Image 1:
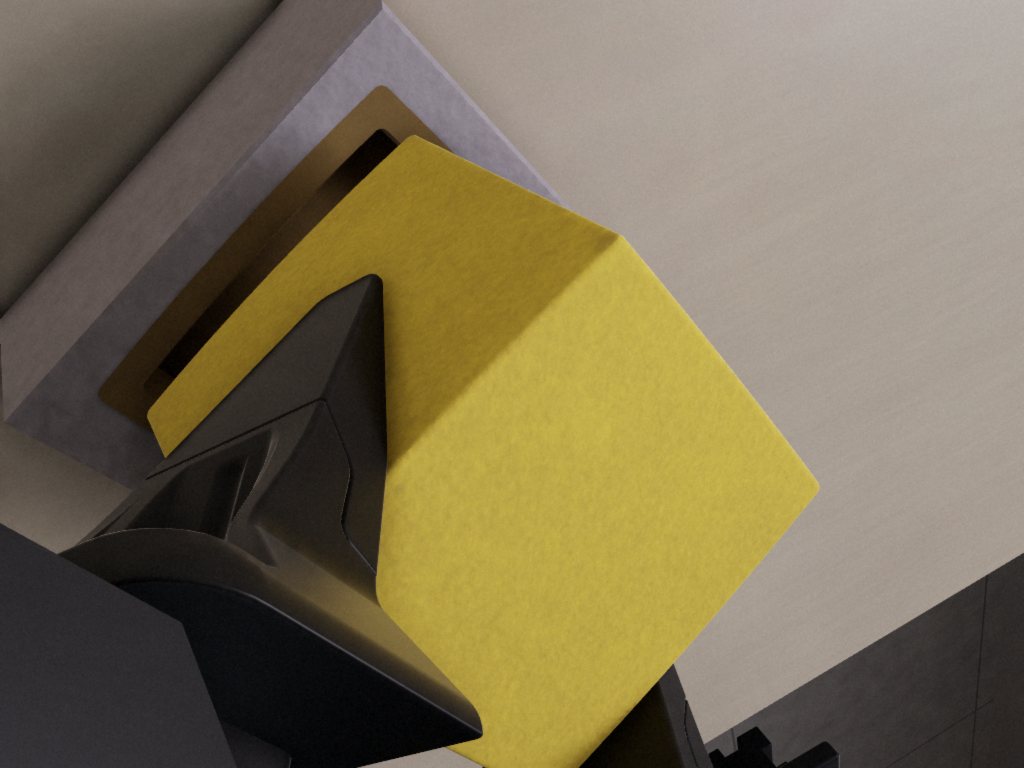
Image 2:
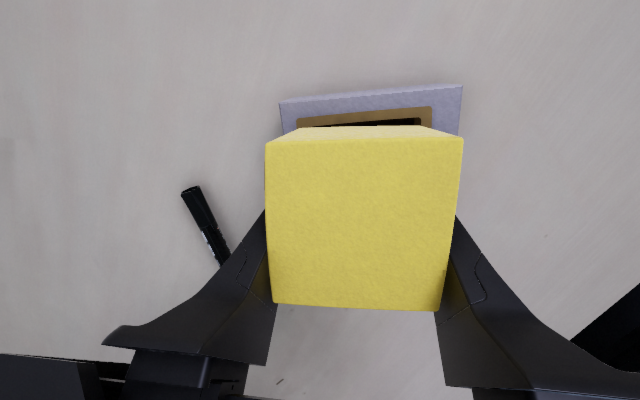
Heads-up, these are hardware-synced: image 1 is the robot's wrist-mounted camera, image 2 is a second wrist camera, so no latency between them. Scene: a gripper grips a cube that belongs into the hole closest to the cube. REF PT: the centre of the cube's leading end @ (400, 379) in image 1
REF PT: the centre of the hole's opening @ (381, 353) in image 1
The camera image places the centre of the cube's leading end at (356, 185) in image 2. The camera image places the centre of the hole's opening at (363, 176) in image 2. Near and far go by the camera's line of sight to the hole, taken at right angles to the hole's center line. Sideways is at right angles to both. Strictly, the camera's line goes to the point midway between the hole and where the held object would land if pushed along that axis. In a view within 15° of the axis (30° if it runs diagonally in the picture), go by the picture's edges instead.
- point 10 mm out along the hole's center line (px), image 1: (399, 377)
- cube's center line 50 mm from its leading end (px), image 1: (545, 522)
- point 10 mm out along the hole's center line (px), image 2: (363, 182)
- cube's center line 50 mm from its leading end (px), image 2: (356, 224)
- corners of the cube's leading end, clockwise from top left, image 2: (295, 127), (423, 124), (412, 239), (301, 235)
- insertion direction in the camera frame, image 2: [0.11, -0.41, 0.91]
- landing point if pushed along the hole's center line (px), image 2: (356, 175)
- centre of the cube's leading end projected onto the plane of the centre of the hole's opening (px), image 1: (370, 339)
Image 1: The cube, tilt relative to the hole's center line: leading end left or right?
left
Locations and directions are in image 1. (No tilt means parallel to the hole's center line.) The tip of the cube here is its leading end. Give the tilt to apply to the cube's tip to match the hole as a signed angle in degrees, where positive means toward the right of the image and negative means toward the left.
+5°
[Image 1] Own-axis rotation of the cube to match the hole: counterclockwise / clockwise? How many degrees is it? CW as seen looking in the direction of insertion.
counterclockwise, 3°
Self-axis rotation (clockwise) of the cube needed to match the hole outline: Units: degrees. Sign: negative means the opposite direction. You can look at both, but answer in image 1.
-3
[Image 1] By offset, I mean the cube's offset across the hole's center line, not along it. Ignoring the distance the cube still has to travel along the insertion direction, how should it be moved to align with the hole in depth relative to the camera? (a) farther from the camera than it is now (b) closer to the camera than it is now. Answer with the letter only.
a
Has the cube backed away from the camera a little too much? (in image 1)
No
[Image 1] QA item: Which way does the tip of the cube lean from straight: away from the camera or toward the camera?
The tip leans 2° away from the camera.
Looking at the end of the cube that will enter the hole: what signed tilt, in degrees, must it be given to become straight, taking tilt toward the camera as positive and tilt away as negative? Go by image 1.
2°
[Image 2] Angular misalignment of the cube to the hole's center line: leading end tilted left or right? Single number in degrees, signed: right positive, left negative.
0
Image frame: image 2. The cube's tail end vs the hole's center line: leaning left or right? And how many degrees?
0°
